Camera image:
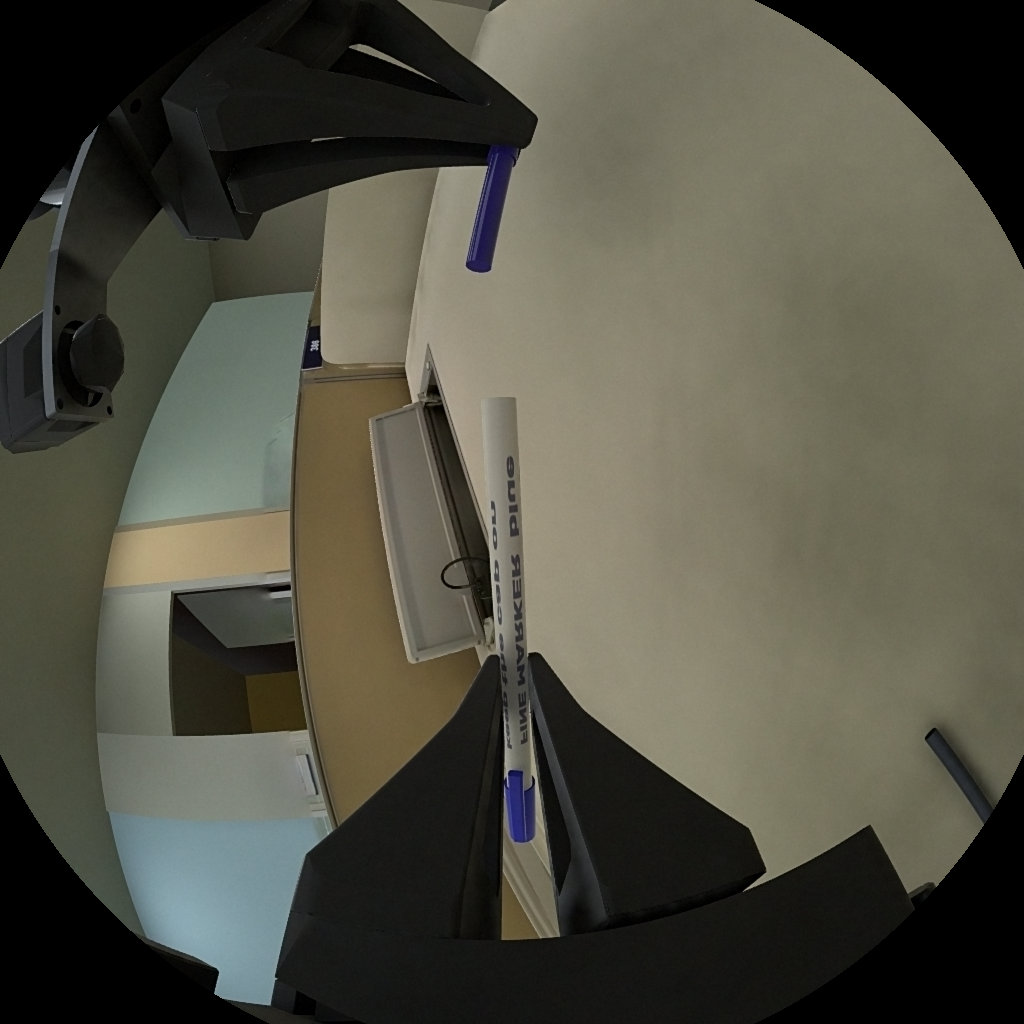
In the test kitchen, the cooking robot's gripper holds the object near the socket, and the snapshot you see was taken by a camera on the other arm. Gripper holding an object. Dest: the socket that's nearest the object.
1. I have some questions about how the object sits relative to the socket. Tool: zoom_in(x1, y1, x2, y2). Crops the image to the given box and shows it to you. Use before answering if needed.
zoom_in(370, 140, 670, 440)
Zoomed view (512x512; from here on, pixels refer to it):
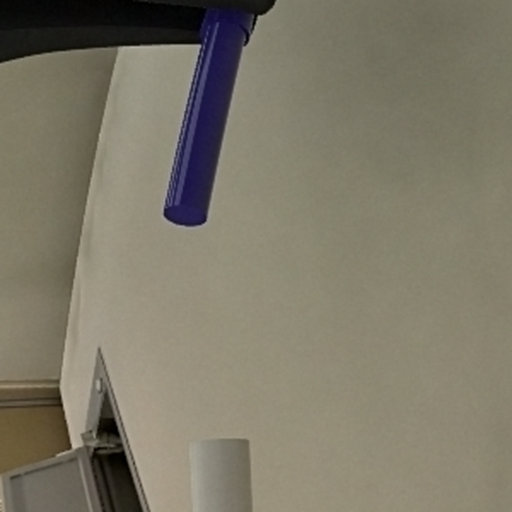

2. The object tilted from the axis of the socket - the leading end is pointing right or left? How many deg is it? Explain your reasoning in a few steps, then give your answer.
Leading end at (185, 216)
30 mm back along its center line: (218, 62)
If it were straight, that would be at (180, 54)
The difference has a component of 37.6 px right
At about 6.76 px/mm, that's 37.6 / 6.76 = 5.6 mm
Its back end leans asin(5.6 / 30) = 11° that way, so its leading end points left
Final answer: 11° left
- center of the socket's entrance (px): (219, 442)
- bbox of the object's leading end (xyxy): [163, 205, 207, 226]
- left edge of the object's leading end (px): (163, 214)
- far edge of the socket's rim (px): (219, 445)
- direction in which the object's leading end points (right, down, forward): [-0.13, 0.99, 0.10]
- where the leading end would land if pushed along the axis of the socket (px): (194, 438)
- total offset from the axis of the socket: 6.9 mm
